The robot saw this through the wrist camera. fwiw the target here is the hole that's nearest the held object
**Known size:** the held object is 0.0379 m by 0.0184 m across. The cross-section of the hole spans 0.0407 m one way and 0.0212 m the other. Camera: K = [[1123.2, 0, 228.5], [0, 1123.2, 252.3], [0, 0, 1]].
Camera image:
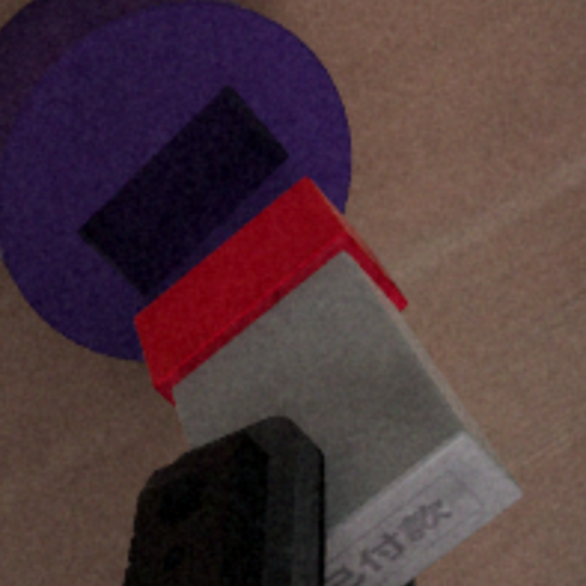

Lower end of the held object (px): [250, 280]
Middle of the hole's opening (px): [185, 193]
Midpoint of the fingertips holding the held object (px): [285, 540]
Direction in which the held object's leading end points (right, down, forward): [-0.22, -0.47, 0.85]
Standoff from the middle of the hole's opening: 34.9 mm
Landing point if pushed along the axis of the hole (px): [177, 210]
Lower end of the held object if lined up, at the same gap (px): [259, 260]
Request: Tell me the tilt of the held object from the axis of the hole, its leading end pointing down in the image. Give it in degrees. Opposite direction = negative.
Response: -5
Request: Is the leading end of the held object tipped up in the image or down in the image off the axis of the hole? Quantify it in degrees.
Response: 5 deg up
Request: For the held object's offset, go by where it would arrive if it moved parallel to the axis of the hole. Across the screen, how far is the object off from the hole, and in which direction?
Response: 1.8 mm to the left
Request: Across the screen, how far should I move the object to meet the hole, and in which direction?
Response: 1.8 mm to the right
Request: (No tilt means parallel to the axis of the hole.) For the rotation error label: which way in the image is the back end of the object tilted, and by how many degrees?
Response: Left, 10°
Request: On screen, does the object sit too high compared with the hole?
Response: No
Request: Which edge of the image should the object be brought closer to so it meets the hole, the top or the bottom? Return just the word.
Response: top
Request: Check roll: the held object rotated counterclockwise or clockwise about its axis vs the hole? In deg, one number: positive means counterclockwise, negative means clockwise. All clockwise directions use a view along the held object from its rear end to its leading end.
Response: 1
